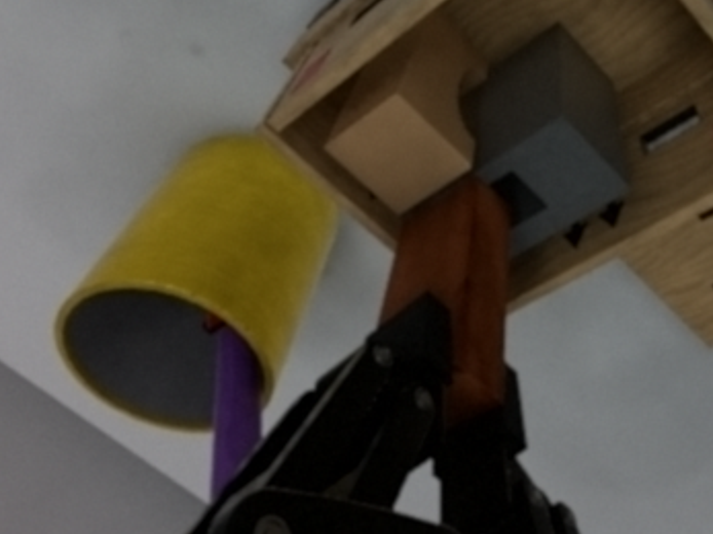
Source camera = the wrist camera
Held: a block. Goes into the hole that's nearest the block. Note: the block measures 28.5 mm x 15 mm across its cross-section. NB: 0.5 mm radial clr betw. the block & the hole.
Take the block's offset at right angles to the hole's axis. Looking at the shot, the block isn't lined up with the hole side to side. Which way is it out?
Left
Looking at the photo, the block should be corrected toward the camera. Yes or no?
Yes
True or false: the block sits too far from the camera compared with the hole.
True
